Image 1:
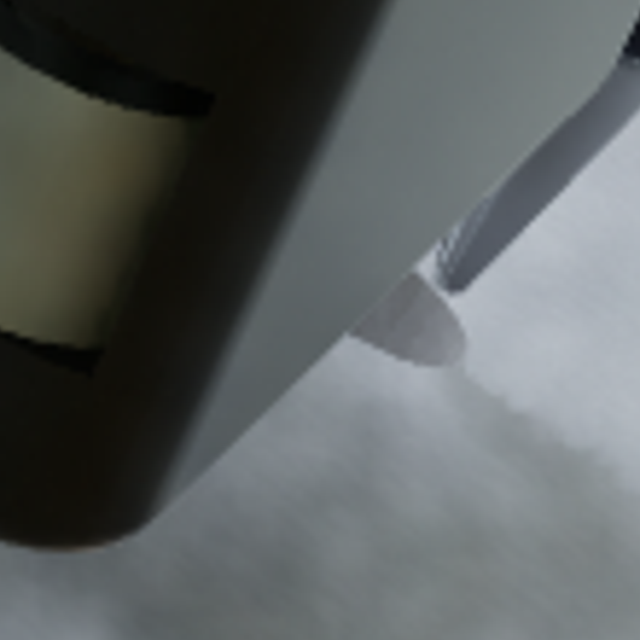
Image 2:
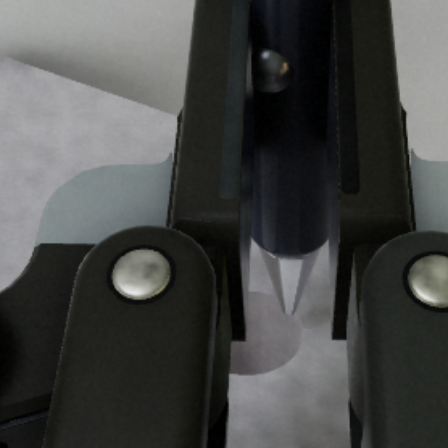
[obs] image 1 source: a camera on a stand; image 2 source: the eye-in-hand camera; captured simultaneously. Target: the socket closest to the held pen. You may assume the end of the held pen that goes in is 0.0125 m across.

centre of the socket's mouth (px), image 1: (342, 270)
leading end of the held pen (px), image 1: (445, 287)
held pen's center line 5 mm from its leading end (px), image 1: (486, 219)
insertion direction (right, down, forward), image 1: [-0.54, 0.76, 0.36]
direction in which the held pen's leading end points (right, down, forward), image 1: [-0.45, 0.77, 0.45]
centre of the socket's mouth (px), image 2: (246, 331)
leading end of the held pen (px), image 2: (289, 311)
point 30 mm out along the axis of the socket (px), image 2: (242, 184)
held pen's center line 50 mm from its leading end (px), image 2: (291, 61)
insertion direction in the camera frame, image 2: [0.05, 0.81, 0.59]
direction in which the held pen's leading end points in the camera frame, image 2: [0.06, 0.73, 0.69]
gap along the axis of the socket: 4.2 mm
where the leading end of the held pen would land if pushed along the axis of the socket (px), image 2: (289, 329)
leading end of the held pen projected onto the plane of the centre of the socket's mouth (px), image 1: (405, 342)

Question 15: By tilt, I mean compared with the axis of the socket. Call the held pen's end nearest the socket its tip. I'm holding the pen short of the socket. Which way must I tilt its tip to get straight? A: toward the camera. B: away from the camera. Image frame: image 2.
A

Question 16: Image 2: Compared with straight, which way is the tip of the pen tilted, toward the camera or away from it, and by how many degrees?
Away from the camera, 7°

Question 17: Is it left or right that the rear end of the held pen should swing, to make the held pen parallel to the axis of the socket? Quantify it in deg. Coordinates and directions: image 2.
0 deg
